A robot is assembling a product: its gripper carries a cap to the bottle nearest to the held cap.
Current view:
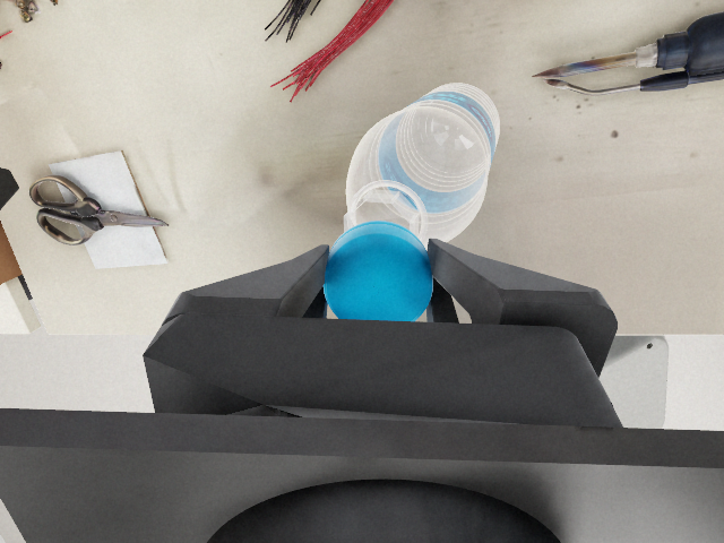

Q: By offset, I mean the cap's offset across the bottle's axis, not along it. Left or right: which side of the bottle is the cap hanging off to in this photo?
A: right
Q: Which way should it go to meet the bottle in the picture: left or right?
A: Left
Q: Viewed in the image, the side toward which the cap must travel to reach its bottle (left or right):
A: Left
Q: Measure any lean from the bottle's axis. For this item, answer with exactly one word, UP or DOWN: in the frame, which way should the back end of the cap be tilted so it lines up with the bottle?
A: DOWN
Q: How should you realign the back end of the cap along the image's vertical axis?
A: Tilt it down
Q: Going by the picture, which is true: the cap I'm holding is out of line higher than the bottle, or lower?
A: lower
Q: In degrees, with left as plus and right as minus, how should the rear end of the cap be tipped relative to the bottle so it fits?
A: +14.7°
